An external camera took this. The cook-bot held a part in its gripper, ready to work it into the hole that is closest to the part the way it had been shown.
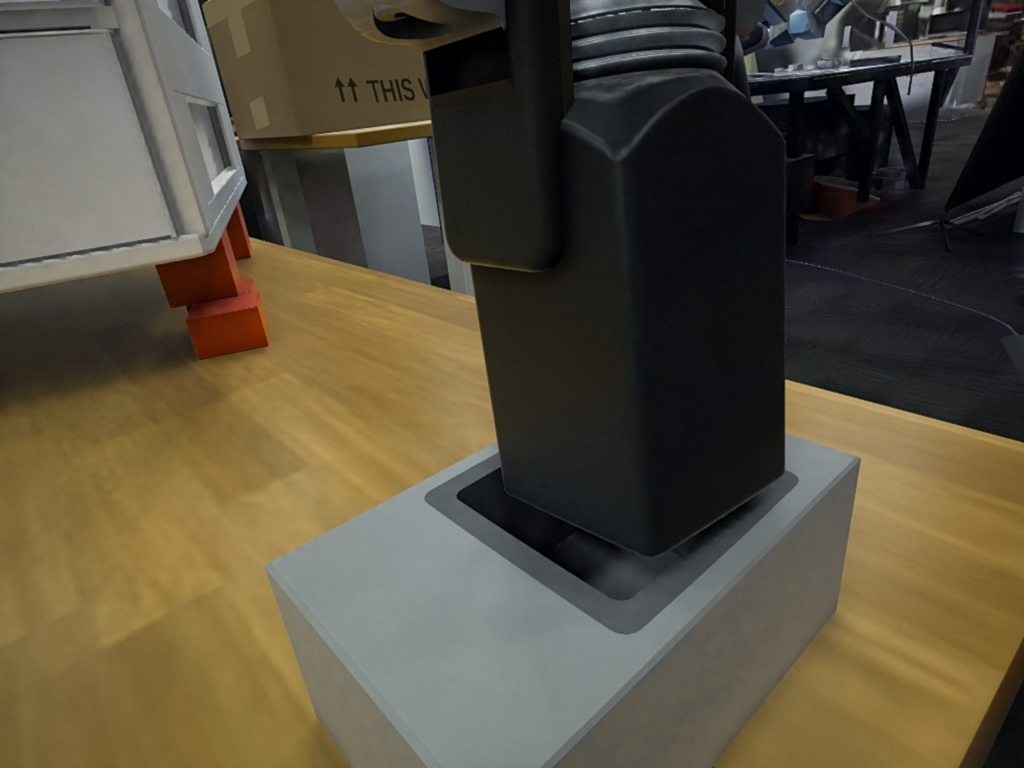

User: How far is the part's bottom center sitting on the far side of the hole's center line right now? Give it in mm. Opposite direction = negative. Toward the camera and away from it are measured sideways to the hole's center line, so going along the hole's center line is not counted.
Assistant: -4.0
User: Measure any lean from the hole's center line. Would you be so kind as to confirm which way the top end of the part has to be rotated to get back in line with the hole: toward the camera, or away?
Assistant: Toward
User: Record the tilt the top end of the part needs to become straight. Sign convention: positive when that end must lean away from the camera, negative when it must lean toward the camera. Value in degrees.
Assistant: -9°
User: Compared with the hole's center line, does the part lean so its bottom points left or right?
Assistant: Right
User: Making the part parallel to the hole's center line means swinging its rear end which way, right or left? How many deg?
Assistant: 3° right
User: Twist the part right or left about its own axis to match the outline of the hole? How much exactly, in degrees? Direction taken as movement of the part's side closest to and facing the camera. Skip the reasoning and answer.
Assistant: 3° right
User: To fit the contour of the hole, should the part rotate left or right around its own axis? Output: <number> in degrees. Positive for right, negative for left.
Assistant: 3
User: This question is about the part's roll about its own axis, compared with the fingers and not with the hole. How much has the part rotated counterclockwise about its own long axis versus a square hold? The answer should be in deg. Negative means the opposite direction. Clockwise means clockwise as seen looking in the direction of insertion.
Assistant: -2
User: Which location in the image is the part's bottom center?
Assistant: (640, 484)
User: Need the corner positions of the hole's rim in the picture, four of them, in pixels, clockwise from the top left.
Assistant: (449, 495), (595, 412), (770, 479), (622, 607)
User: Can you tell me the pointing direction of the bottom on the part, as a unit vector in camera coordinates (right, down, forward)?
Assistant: [0.13, 0.95, 0.27]
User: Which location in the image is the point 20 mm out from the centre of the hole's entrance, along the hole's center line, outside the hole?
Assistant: (601, 383)
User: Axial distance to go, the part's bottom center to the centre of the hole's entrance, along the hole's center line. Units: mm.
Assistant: 3.5 mm
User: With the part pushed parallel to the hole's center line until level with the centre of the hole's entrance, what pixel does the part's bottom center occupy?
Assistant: (640, 501)
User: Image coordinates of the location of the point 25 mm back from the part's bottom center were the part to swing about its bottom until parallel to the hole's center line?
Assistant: (637, 342)
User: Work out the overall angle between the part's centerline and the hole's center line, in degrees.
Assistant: 9
